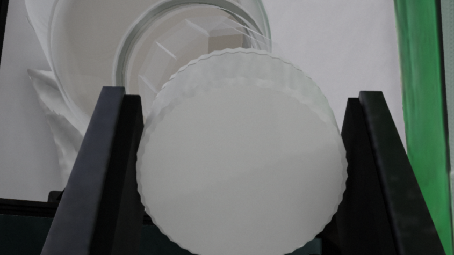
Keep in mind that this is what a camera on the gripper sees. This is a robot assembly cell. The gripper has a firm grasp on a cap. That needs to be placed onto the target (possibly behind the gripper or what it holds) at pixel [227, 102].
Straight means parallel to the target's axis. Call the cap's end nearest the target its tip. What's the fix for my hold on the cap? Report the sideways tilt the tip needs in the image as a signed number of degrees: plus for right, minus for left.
-21.4°
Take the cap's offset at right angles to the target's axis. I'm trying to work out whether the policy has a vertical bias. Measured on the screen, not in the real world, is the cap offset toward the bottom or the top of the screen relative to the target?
Bottom
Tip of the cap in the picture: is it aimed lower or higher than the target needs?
higher
